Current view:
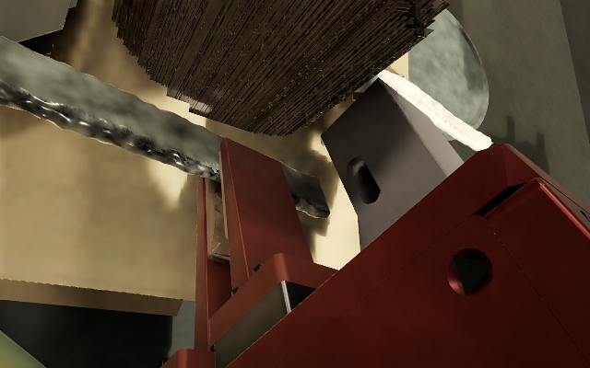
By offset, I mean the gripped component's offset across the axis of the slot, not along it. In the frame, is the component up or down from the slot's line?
It's down from the line in the frame.
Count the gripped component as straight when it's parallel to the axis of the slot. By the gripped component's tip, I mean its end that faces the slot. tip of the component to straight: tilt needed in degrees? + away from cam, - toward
+5.9°
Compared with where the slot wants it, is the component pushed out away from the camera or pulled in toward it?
Pushed out
